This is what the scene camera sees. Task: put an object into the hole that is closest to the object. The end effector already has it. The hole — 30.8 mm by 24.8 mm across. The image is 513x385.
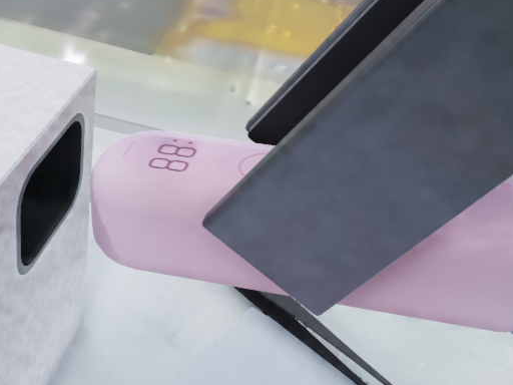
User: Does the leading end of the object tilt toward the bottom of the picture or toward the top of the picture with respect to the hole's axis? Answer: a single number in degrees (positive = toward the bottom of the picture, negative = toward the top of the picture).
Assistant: 6

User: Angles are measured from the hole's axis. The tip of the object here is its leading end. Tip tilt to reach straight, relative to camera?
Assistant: 5° toward the camera.

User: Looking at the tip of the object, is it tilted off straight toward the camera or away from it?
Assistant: Away

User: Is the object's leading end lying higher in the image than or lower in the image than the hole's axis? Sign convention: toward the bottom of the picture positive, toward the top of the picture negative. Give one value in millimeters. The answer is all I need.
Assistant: -3.0

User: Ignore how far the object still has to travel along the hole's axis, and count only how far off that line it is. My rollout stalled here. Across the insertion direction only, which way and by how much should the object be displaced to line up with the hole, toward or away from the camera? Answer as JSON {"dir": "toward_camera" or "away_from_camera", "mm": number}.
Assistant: {"dir": "toward_camera", "mm": 6.5}

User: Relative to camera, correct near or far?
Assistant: Near

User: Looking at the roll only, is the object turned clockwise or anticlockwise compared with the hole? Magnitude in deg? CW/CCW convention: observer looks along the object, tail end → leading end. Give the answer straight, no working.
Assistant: Clockwise, 5 degrees

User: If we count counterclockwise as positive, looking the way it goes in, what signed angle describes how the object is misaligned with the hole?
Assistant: -5°

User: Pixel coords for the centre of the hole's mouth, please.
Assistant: (53, 191)

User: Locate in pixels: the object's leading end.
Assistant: (97, 189)

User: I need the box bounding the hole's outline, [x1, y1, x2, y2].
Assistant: [20, 122, 81, 265]

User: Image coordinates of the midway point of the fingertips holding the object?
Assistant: (281, 208)

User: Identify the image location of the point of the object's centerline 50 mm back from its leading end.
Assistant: (314, 222)

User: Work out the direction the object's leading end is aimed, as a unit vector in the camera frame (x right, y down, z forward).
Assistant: [-0.97, -0.12, 0.19]

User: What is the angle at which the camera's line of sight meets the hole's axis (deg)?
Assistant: 72 degrees

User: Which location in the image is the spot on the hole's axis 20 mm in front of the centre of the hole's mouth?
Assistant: (138, 214)

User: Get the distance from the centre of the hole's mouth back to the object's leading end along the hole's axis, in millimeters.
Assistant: 7.8 mm

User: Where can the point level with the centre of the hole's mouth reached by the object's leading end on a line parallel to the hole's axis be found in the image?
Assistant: (65, 180)
